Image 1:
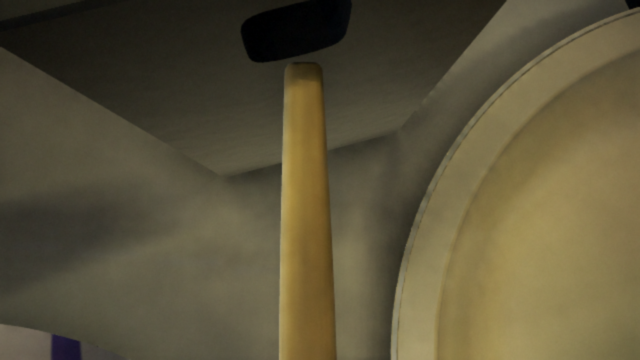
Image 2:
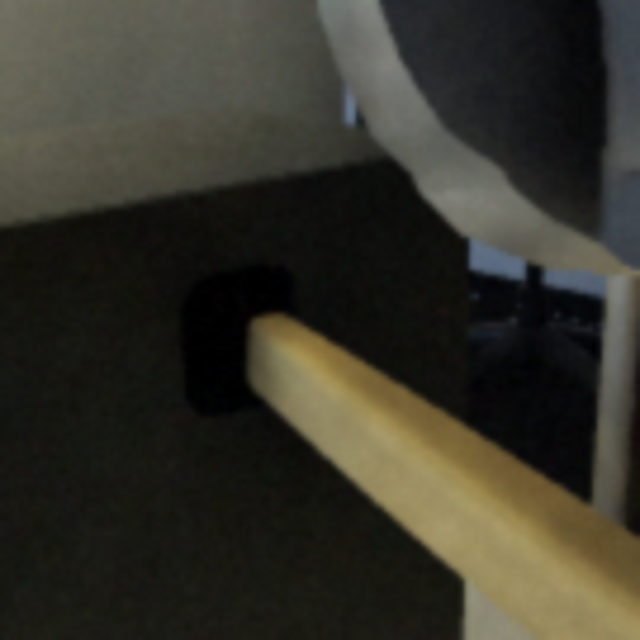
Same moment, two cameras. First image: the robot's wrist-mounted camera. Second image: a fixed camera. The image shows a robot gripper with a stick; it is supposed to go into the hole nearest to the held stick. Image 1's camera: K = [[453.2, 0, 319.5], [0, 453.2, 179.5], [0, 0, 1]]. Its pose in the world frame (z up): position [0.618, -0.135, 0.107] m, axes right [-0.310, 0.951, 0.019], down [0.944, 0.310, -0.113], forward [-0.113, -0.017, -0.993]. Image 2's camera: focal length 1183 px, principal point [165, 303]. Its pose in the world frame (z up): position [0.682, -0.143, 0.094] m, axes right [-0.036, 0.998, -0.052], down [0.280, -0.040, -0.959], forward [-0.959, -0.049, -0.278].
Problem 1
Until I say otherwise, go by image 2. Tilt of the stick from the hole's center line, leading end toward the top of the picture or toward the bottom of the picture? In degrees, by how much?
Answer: 7° up

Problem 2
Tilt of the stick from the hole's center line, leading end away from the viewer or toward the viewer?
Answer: away

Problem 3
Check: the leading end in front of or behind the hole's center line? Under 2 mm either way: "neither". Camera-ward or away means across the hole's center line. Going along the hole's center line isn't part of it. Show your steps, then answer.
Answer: Image 2: leading end at [267, 350], hole at [241, 339]
Image 1: leading end at [303, 71], hole at [297, 32]
Let g be the gap along the axis, d the offset away from image 2's camera, and s the offset downward in image 2
s ≈ 0.0 mm
In image 2 it looks 2.0 mm out along the axis: 0.61 g + 0.79 d = 2.0
In image 1 it looks 3.3 mm out along the axis: 0.91 g + 0.23 d + 0.33 s = 3.3
Solving: g = 3.7 mm, d = -0.3 mm
So: neither
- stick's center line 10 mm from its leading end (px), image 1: [305, 184]
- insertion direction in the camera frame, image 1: [-0.26, -0.96, 0.10]
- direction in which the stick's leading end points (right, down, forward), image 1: [-0.02, -0.99, 0.12]
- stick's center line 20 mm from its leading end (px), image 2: [409, 457]
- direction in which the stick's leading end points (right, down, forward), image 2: [-0.29, -0.24, 0.93]
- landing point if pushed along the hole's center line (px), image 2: [236, 337]
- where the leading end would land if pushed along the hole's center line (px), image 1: [292, 32]
